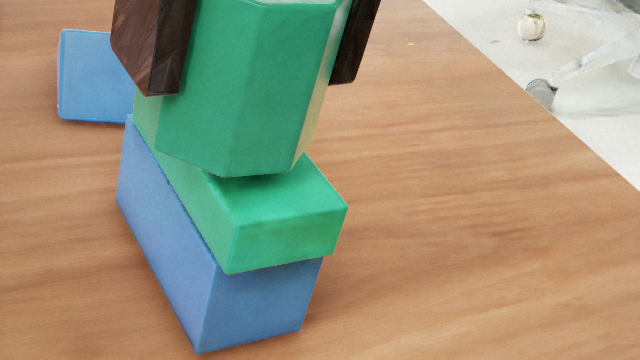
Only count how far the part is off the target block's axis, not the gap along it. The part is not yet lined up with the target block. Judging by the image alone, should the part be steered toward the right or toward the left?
Toward the right
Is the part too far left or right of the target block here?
left
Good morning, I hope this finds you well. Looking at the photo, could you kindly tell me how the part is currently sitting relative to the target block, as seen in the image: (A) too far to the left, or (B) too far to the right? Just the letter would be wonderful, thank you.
A
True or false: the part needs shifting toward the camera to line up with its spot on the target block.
False
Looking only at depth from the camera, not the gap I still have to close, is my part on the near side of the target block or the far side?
It's on the near side.
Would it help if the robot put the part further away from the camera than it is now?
Yes
